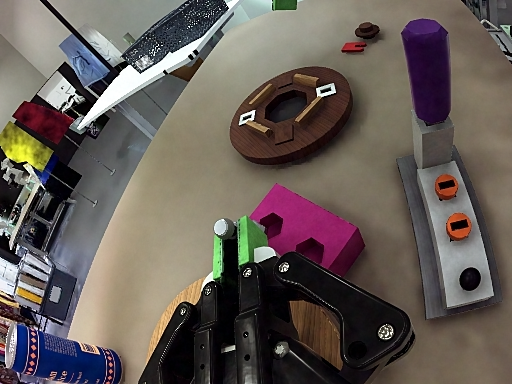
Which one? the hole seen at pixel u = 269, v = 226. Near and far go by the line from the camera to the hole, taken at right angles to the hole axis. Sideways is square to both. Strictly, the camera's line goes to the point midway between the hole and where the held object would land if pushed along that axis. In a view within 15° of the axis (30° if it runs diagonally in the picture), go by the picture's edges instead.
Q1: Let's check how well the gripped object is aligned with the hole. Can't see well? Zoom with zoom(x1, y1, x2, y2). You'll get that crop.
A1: zoom(170, 130, 330, 290)
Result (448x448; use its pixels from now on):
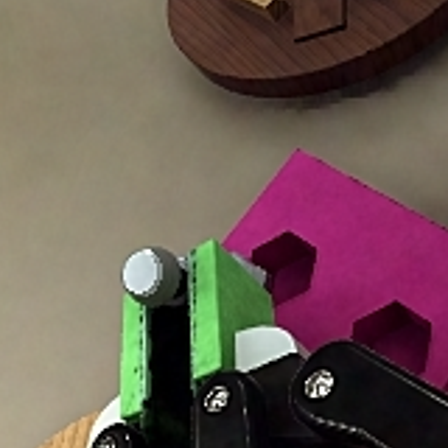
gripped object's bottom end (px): x=237, y=298
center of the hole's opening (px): x=279, y=269
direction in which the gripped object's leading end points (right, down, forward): [0.46, 0.27, 0.85]
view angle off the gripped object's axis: 28.8 degrees
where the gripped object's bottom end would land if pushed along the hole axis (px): x=268, y=322
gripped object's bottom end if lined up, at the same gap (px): x=250, y=242
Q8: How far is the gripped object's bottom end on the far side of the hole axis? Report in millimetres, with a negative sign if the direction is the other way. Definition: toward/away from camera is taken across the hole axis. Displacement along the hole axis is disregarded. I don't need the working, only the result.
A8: -8
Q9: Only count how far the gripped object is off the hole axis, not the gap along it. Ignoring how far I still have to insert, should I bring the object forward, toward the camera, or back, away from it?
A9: I should bring it back.
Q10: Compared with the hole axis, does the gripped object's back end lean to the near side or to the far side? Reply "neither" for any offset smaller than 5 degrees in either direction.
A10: near side
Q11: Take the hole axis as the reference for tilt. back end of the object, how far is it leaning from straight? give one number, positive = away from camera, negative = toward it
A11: -12.3°
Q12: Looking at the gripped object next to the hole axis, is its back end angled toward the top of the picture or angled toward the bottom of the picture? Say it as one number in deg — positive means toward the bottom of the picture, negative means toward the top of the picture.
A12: 10.1
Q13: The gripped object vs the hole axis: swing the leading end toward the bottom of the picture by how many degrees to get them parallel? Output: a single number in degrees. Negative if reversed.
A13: 10.1
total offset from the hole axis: 15 mm
